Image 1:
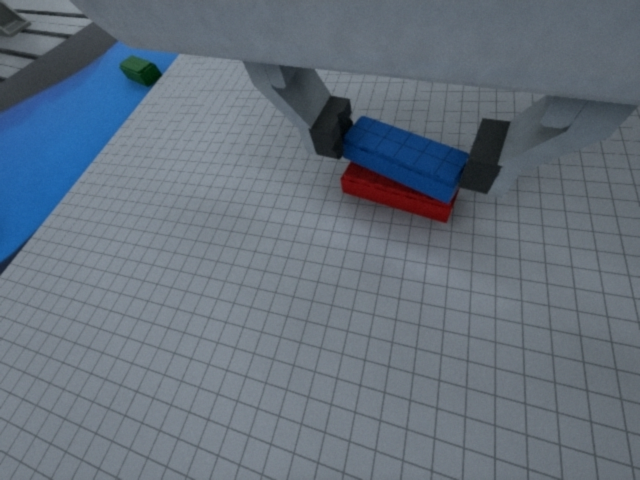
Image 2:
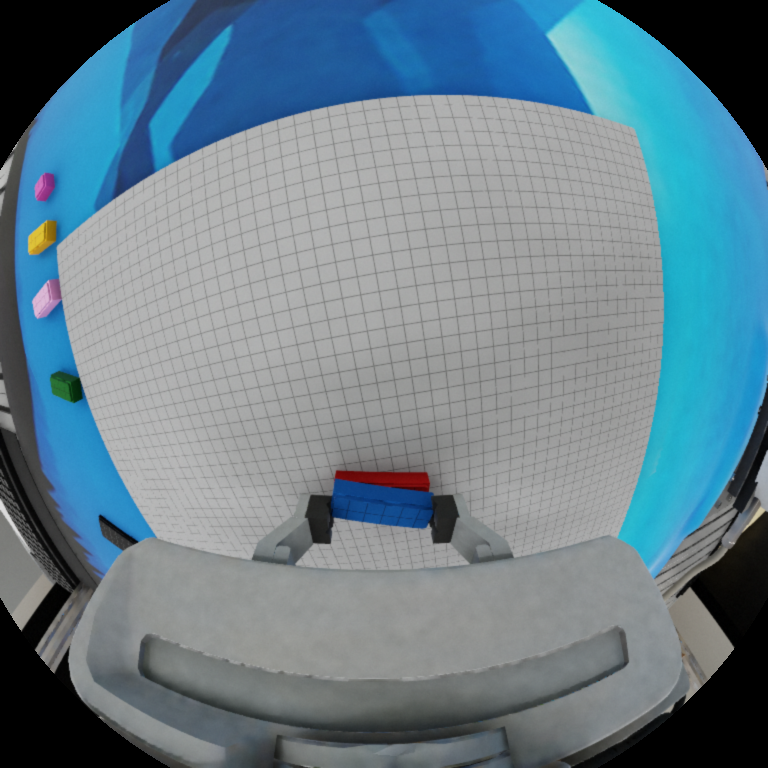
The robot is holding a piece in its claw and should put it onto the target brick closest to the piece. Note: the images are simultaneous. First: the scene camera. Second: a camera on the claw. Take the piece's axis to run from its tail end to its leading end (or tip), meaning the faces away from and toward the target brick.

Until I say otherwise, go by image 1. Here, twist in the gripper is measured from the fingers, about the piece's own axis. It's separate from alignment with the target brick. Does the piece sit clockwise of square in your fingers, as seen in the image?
Yes
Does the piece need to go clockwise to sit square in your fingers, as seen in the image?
No
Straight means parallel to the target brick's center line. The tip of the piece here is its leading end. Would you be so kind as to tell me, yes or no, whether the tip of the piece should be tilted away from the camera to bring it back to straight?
No
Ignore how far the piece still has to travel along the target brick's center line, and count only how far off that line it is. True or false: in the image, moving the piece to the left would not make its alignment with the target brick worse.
True
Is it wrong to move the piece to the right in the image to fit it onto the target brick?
Yes
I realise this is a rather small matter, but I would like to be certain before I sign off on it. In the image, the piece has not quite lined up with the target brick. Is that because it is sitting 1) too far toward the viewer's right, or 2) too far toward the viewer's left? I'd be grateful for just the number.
1
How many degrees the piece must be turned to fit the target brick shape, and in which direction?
10° counterclockwise
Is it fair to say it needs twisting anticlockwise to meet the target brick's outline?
Yes
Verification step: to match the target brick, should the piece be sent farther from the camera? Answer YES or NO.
NO
